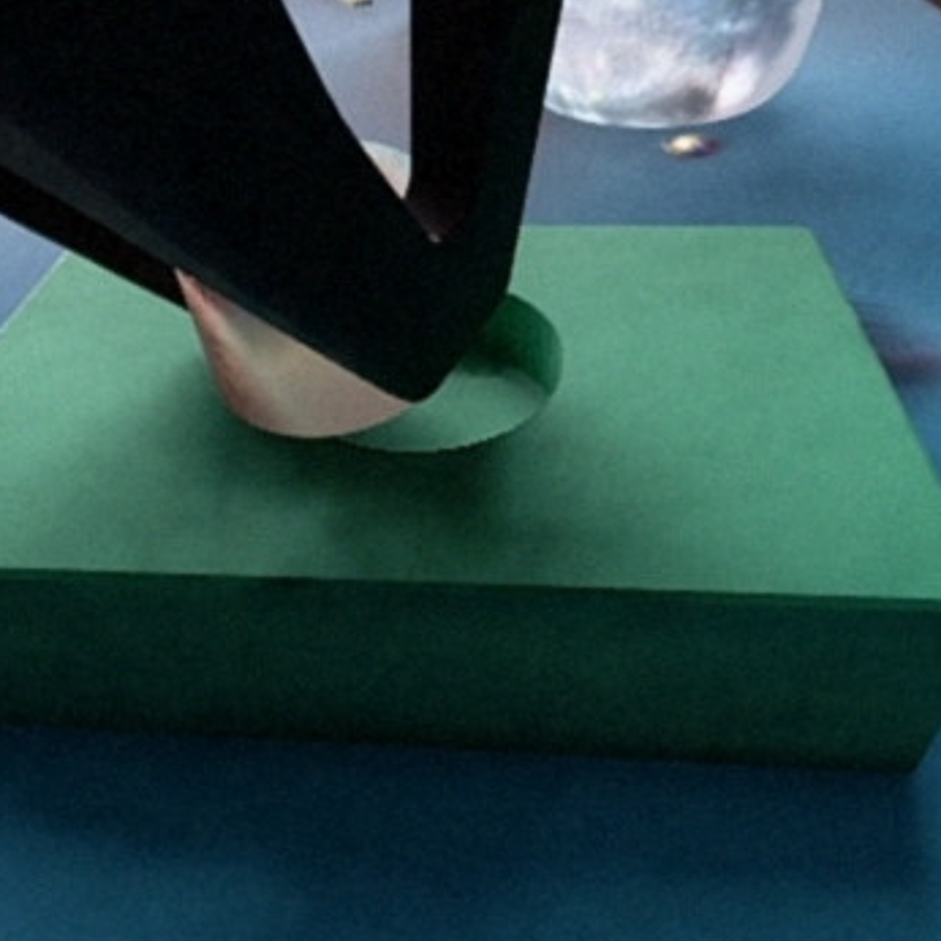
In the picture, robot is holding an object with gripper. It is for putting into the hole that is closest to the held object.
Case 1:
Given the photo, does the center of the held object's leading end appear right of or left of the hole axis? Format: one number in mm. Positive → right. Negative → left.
-8.2
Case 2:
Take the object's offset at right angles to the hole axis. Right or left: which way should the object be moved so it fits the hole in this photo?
right
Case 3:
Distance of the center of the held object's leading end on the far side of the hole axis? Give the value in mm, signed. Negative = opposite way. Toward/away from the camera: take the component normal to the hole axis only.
-0.1
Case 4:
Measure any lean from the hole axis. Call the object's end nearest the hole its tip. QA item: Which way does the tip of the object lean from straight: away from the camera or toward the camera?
The tip leans 3.5° away from the camera.
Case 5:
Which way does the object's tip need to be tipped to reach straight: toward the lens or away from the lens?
Toward the lens, by 3.5°.
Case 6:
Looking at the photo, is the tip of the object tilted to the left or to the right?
To the right.
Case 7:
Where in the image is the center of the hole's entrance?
[420, 353]
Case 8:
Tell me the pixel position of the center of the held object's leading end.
[331, 353]
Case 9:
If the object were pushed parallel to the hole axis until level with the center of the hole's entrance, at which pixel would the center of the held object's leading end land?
[333, 363]
